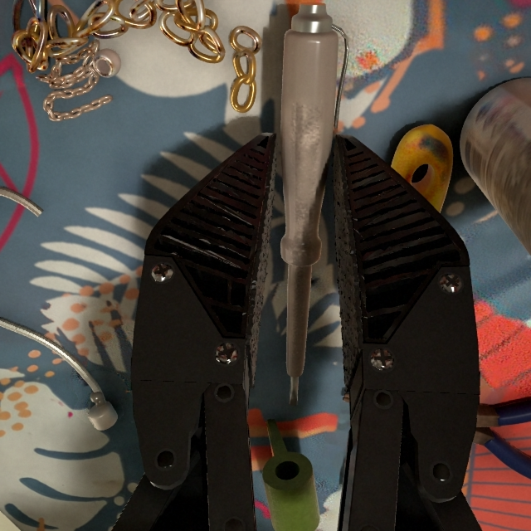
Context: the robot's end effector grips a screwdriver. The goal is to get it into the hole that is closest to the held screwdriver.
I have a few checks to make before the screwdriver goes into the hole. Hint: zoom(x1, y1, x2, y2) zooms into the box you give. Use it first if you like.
zoom(200, 321, 410, 531)
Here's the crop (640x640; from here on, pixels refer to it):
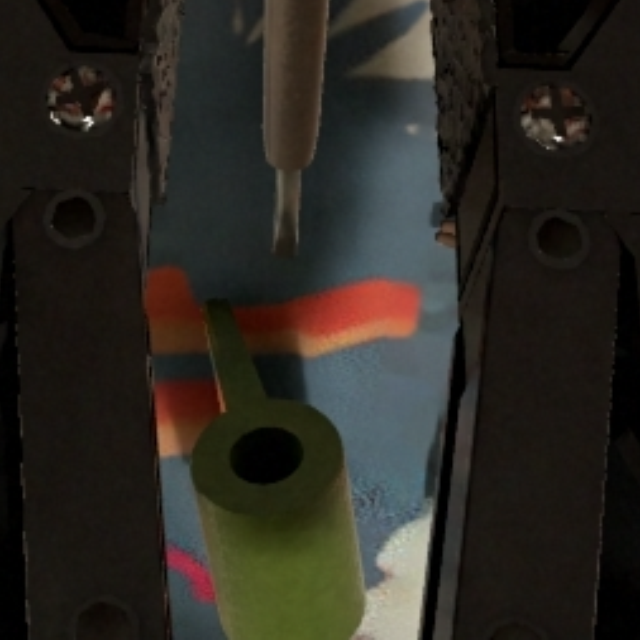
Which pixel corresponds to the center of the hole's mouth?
(266, 455)
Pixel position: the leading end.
(284, 255)
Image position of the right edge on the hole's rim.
(303, 448)
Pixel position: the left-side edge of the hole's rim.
(229, 461)
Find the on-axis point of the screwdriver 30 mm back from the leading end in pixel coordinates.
(294, 49)
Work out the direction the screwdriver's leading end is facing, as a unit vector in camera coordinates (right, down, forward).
[-0.01, 0.87, 0.49]
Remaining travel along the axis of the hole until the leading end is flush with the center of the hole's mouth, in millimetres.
30 mm
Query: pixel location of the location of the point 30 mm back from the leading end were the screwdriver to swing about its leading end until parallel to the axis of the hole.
(250, 45)
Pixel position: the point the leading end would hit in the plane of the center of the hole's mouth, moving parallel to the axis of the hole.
(314, 441)
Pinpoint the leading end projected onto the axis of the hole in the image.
(233, 269)
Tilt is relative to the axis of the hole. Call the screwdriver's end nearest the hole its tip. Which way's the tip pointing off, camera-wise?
Away from the camera.
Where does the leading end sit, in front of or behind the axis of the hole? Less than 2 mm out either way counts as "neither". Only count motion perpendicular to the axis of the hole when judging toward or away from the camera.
neither
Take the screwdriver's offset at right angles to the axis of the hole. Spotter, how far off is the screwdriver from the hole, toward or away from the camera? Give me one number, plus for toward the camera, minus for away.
-1 mm
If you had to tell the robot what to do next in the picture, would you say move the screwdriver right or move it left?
I'd say move it left.
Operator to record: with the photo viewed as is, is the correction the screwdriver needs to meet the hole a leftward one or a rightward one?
Leftward
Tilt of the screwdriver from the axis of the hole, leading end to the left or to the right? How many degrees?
left, 9 degrees
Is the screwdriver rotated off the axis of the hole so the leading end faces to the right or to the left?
left
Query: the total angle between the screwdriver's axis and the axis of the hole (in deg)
9 degrees
